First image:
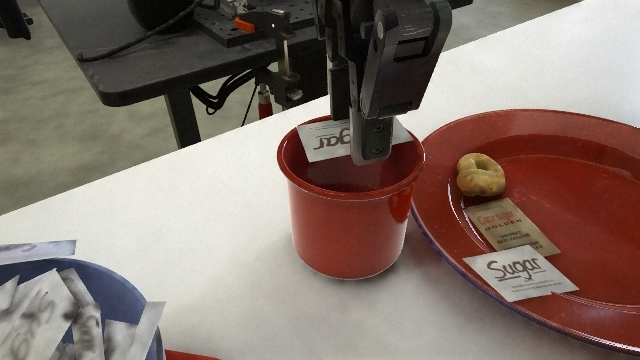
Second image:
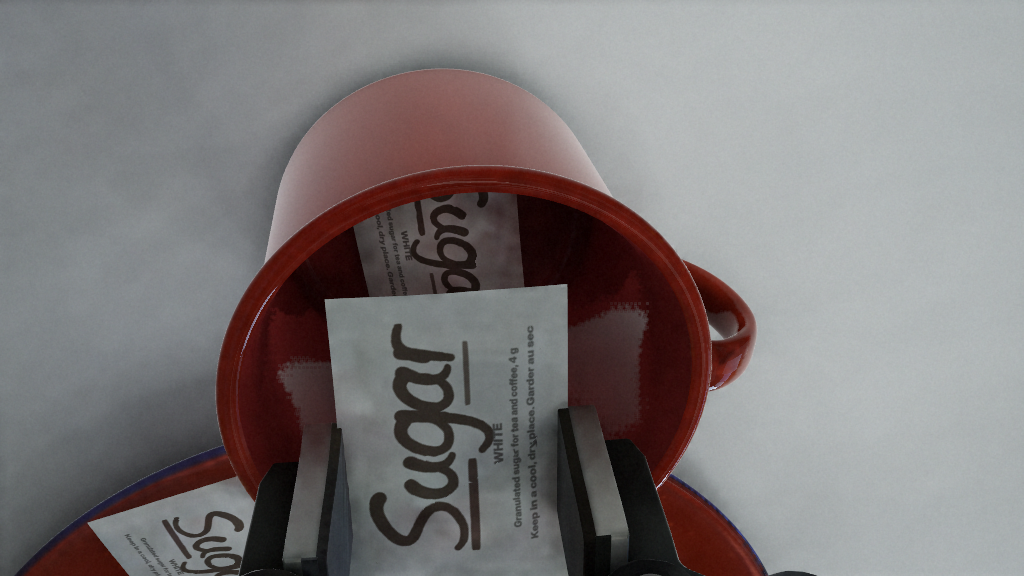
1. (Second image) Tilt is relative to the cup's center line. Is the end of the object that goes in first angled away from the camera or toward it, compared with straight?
away
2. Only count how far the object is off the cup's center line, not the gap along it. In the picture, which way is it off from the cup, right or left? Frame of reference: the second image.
left
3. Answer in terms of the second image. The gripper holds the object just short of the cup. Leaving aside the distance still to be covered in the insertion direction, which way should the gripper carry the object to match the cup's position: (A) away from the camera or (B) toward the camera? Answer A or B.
A
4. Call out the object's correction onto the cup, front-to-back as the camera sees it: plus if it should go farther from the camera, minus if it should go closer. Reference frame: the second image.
+3.3 mm
